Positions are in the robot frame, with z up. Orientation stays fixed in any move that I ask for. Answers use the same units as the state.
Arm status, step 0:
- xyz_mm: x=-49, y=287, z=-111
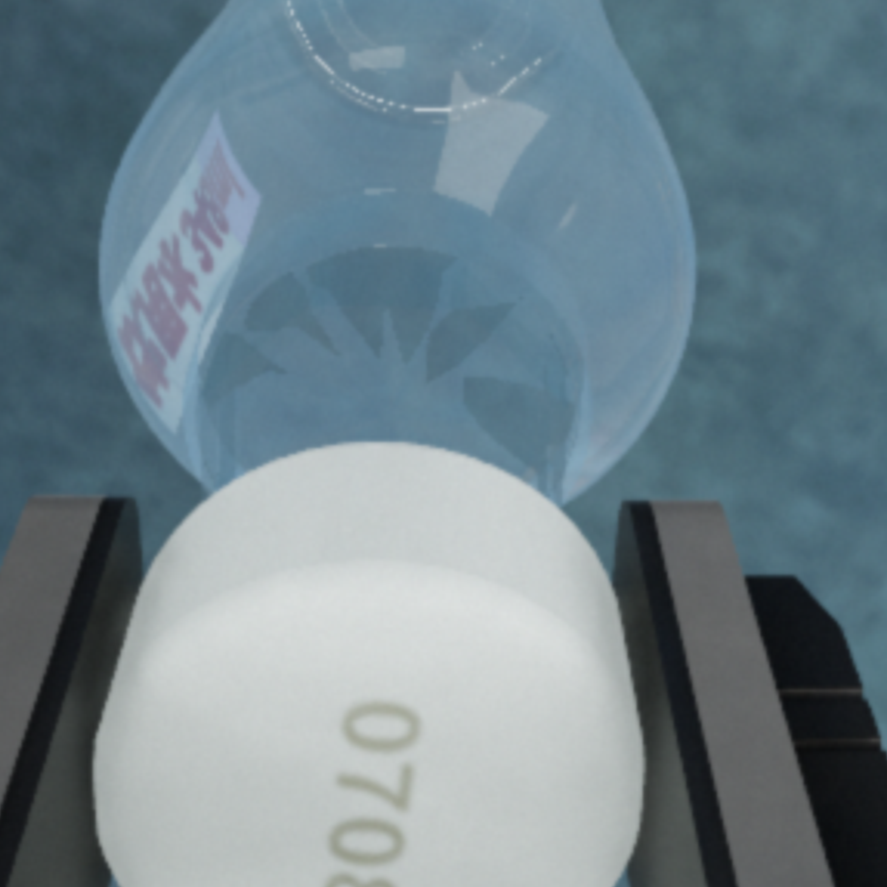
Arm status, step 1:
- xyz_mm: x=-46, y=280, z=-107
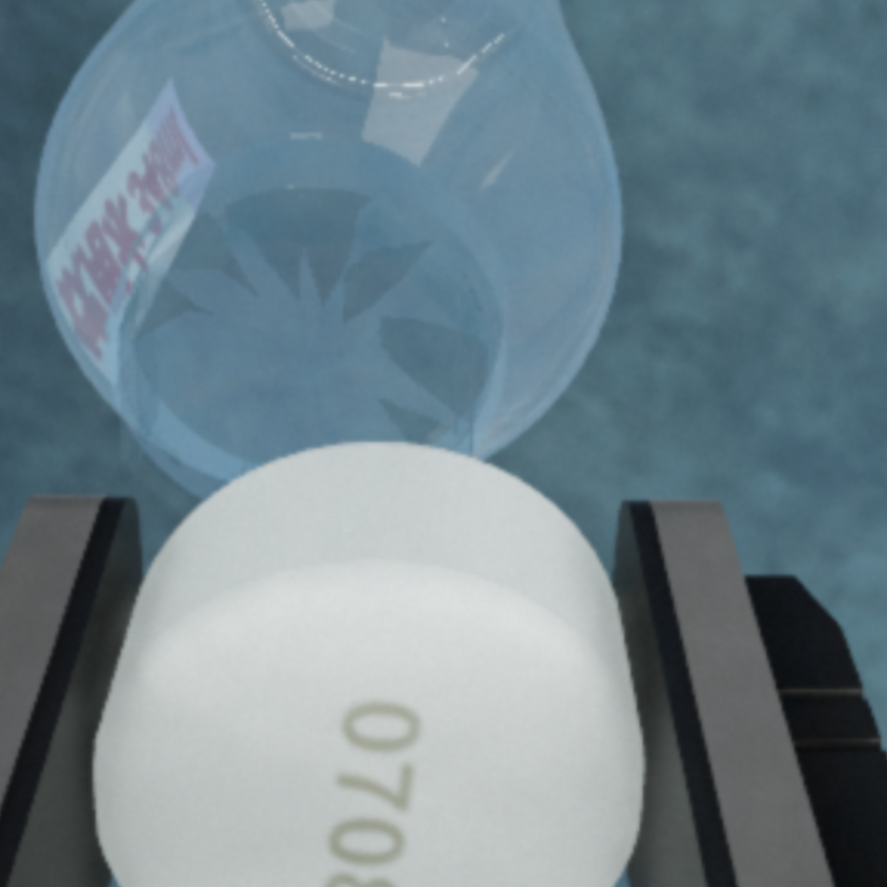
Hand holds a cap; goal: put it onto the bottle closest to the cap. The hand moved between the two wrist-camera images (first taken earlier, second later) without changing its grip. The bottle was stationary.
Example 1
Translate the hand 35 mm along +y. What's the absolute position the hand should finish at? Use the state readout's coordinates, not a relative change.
x=-46, y=315, z=-107

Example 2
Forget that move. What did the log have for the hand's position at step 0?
x=-49, y=287, z=-111
